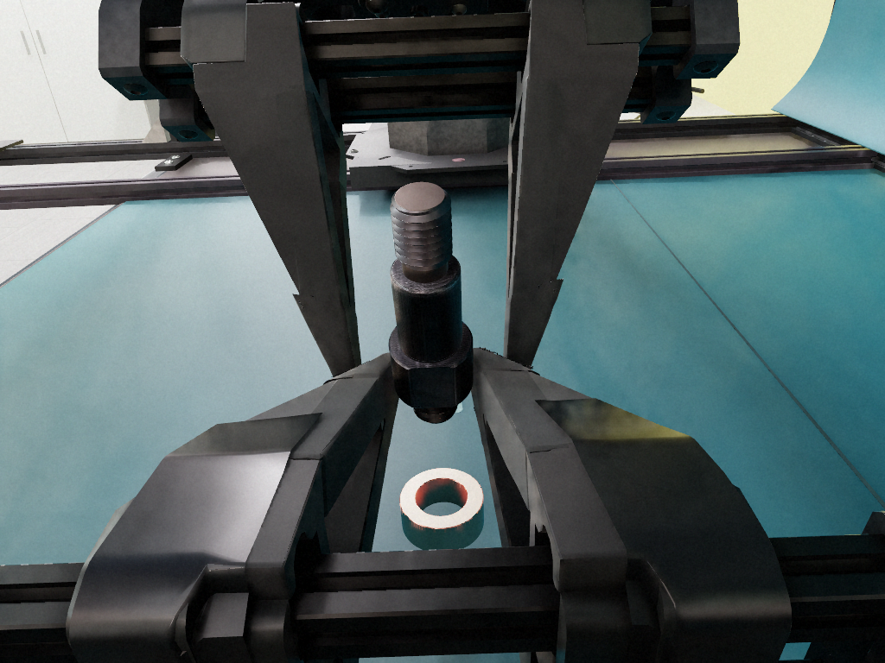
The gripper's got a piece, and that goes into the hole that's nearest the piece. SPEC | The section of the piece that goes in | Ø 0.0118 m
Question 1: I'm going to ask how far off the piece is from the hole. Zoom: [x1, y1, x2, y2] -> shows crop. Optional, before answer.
[250, 200, 670, 620]
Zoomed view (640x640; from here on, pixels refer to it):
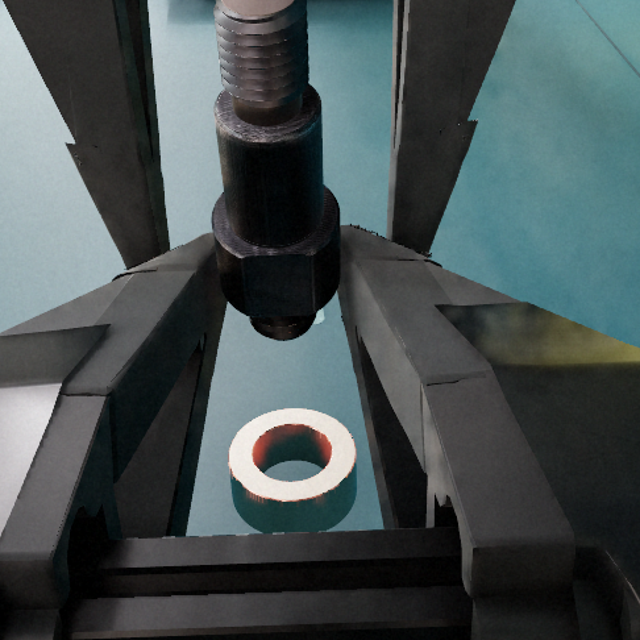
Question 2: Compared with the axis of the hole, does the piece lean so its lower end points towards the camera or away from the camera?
away
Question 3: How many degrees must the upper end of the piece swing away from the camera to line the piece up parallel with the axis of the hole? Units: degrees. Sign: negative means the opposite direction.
16
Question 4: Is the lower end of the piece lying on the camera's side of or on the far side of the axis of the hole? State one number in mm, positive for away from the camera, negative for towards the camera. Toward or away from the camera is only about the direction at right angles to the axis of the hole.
-2.4
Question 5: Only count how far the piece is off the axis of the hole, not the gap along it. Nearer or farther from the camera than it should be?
nearer
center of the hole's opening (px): (292, 451)
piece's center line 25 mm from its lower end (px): (274, 219)
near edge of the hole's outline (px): (294, 481)
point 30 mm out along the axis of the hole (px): (284, 328)
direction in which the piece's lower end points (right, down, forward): [0.04, 0.70, 0.72]
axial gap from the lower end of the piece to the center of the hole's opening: 34.3 mm
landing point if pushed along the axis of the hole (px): (291, 460)
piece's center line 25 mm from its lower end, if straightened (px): (274, 192)
